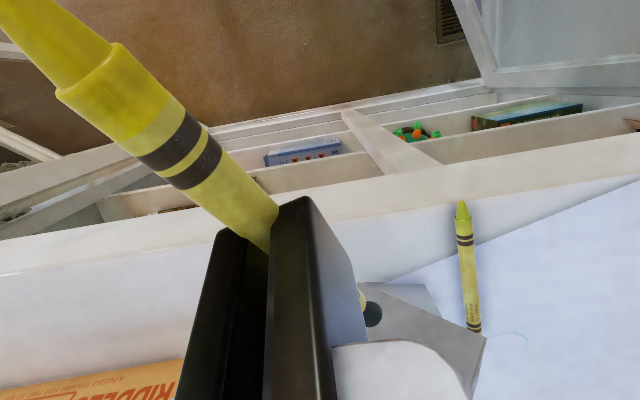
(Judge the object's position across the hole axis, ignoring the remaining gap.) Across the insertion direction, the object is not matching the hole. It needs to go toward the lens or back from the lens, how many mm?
Back from the lens, 3.0 mm.
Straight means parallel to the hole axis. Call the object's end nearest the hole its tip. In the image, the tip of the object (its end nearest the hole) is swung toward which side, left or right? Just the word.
right
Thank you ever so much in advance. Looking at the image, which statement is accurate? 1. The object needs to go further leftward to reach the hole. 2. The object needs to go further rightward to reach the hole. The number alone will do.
2
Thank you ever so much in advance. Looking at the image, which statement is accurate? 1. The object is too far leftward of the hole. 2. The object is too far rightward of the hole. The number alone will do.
1
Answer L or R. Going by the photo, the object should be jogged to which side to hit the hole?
R
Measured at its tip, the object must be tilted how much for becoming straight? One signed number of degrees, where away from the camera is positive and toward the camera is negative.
-8°
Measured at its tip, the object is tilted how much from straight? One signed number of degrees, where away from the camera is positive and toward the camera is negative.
+8°
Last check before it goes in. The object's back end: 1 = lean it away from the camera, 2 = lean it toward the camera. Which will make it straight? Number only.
1
